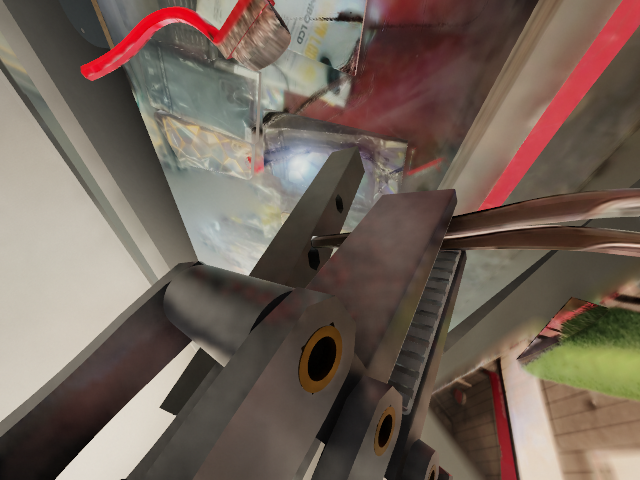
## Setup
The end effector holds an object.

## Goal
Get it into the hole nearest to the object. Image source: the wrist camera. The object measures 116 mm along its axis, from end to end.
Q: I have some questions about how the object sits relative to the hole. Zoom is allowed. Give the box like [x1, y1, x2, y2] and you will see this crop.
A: [270, 210, 370, 310]
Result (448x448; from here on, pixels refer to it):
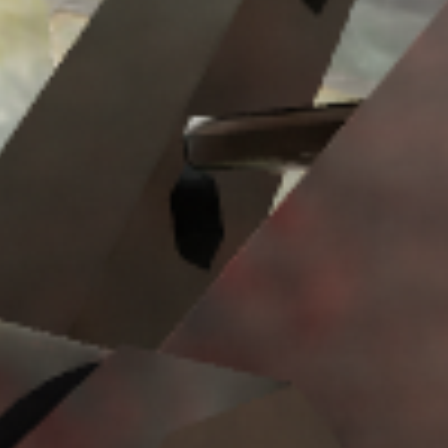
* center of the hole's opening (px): [197, 216]

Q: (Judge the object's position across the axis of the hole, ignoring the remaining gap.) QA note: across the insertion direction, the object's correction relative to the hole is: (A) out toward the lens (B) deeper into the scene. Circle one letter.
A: B
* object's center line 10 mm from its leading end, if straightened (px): [288, 138]
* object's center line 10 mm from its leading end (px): [284, 139]
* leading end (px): [195, 144]
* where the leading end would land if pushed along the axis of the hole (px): [181, 145]
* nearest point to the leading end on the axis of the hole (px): [211, 216]
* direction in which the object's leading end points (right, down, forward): [-0.83, 0.05, 0.55]
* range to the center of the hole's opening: 11.0 cm
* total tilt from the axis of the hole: 5 degrees
